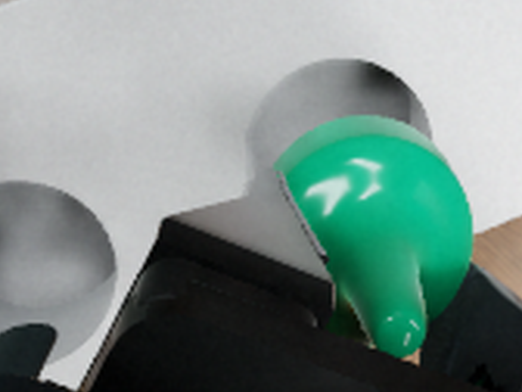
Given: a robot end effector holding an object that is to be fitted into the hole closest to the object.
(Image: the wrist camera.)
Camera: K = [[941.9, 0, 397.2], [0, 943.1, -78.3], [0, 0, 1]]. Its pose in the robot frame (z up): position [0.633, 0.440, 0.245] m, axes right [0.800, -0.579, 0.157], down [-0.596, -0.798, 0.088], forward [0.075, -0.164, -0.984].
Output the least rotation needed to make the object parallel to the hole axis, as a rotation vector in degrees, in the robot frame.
[1, -1, 0]
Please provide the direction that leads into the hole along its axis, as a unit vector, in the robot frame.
[0.00, 0.00, -1.00]
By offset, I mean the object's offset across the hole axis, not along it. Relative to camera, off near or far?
Far
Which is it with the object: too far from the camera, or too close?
Too far from the camera, 6 mm.
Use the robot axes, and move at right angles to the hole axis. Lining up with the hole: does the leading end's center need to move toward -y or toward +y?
+y
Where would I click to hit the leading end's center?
(360, 217)
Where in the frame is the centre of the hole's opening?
(339, 151)
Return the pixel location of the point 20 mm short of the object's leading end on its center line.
(373, 259)
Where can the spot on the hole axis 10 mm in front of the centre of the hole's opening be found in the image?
(344, 166)
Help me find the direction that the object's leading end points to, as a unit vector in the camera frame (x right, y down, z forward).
[-0.16, -0.06, 0.98]
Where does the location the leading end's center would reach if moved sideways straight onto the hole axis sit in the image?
(350, 188)
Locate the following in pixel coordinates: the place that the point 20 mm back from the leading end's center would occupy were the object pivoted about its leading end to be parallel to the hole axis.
(373, 261)
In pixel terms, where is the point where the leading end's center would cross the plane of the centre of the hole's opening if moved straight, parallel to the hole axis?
(348, 176)
